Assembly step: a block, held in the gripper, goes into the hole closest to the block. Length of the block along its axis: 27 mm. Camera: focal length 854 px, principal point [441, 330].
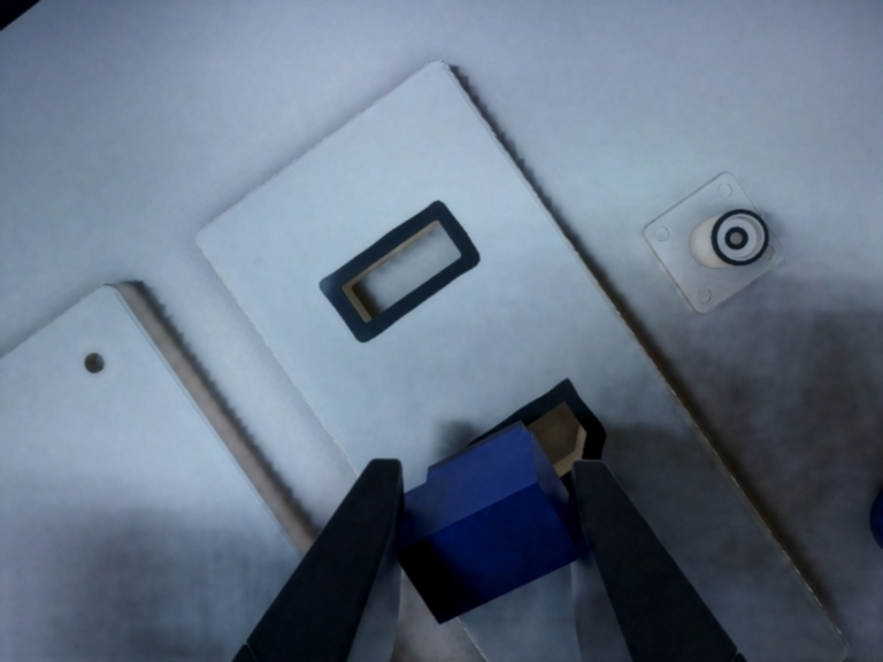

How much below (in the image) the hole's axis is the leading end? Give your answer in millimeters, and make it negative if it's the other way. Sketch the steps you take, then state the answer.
Leading end at [486, 464], hole at [534, 458]
Gap along the axis ≈ 4.5 mm
Pushed straight in, it lands at [486, 458]
Its miss has a component of 1.0 px toward the bottom of the picture
Scale that way ≈ 6.13 px/mm
Offset = 1.0 / 6.13 = 0.2 mm
So: 0.2
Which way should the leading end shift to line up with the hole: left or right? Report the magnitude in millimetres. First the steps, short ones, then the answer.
Leading end at [486, 464], hole at [534, 458]
Gap along the axis ≈ 4.5 mm
Pushed straight in, it lands at [486, 458]
Its miss has a component of 47.9 px left
Scale that way ≈ 6.2 px/mm
Offset = 47.9 / 6.2 = 7.7 mm
So: Right, 7.7 mm
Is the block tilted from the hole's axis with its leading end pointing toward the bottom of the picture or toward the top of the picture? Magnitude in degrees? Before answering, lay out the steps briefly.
Leading end at [486, 464]
20 mm back along its center line: [486, 528]
If it were straight, that would be at [484, 494]
The difference has a component of 34.9 px toward the bottom of the picture
At about 7.38 px/mm, that's 34.9 / 7.38 = 4.7 mm
Its back end leans asin(4.7 / 20) = 14° that way, so its leading end points toward the top of the picture
So: Up, 14°
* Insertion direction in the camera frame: [0.06, -0.05, 1.00]
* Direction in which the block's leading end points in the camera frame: [0.05, -0.28, 0.96]
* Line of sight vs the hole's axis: 11°
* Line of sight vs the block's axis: 25°
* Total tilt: 14°
